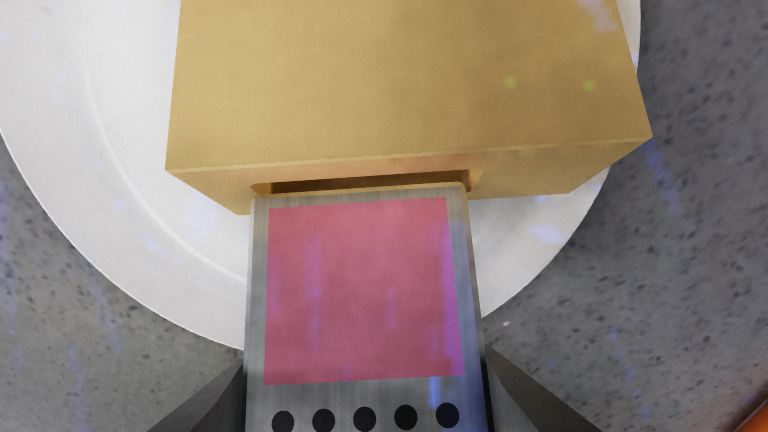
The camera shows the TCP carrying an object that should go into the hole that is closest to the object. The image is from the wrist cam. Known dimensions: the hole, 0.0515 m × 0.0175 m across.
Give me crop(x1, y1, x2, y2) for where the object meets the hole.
crop(230, 42, 620, 432)
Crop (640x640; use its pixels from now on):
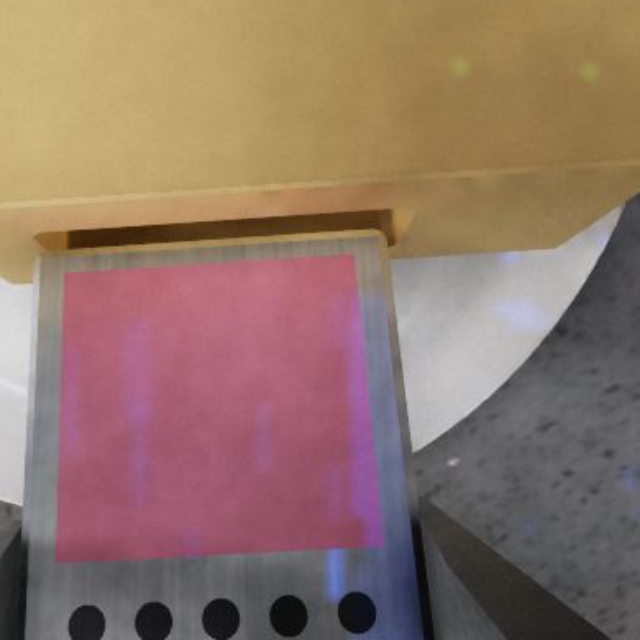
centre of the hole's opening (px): (227, 241)
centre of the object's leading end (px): (213, 254)
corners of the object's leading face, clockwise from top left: (30, 248), (386, 224), (370, 259), (68, 278)
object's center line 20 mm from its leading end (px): (218, 386)
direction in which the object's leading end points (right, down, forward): [-0.05, -0.96, 0.26]
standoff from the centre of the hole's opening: 0.3 mm
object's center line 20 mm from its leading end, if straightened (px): (219, 386)
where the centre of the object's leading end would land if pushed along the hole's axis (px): (213, 252)
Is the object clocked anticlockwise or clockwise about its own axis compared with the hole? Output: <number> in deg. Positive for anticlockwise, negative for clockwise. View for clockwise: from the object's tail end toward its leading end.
1
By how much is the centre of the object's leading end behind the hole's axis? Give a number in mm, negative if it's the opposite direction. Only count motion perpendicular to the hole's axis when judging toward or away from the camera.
4.7
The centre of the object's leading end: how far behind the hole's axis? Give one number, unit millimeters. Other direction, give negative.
4.7
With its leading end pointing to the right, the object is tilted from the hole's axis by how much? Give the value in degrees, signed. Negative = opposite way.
0
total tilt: 1°
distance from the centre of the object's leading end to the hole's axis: 5.2 mm
